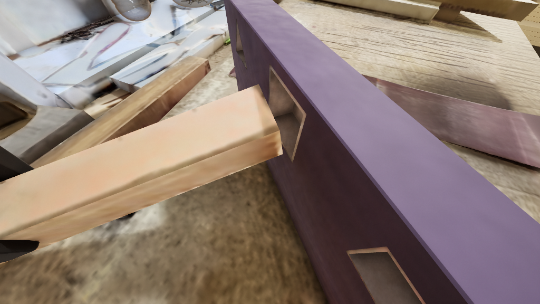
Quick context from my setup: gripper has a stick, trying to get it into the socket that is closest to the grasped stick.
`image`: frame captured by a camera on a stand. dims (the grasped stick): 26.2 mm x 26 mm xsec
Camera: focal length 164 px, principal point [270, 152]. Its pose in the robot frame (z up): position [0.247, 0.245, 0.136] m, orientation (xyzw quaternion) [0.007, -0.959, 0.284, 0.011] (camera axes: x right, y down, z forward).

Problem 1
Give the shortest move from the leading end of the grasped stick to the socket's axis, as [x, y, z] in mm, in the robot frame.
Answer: [-0.4, 0.9, 2.8]
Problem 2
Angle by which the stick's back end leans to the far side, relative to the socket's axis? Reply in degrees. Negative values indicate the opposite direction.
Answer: 11
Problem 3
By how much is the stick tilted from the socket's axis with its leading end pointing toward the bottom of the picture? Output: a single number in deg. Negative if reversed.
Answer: -5
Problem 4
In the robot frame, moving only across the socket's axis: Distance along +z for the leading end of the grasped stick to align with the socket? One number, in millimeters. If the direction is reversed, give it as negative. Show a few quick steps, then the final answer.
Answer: Move toward the bottom of the picture ≈ -1.1 mm, along [-0.29, 0.70, -0.66]
Move to the far side ≈ -2.7 mm, along [0.25, -0.61, -0.75]
z: -1.1 × -0.66 + -2.7 × -0.75 = 2.8 mm
Final answer: 2.8
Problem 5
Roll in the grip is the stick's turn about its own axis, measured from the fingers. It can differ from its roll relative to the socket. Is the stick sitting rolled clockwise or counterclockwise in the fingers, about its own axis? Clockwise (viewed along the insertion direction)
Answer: Clockwise
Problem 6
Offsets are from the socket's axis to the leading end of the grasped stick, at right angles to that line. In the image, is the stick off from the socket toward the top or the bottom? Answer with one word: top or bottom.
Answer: bottom
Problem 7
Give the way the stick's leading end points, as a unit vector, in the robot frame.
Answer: [-0.92, -0.32, 0.20]
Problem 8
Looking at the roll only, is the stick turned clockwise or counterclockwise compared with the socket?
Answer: Clockwise
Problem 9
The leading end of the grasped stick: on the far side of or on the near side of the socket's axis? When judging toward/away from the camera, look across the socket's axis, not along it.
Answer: Far side
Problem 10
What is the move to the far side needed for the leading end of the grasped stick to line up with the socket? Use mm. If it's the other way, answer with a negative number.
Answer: -2.7
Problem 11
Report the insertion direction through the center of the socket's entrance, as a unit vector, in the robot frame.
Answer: [-0.92, -0.38, 0.00]
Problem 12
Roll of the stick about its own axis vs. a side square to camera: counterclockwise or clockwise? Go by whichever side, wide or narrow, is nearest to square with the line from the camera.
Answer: Counterclockwise
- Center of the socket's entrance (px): [281, 116]
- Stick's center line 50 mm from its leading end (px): [176, 158]
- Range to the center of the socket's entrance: 8.2 cm
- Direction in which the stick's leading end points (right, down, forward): [0.93, -0.36, 0.02]
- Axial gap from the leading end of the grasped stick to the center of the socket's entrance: 4.7 mm
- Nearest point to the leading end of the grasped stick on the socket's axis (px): [272, 119]
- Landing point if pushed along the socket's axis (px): [280, 119]
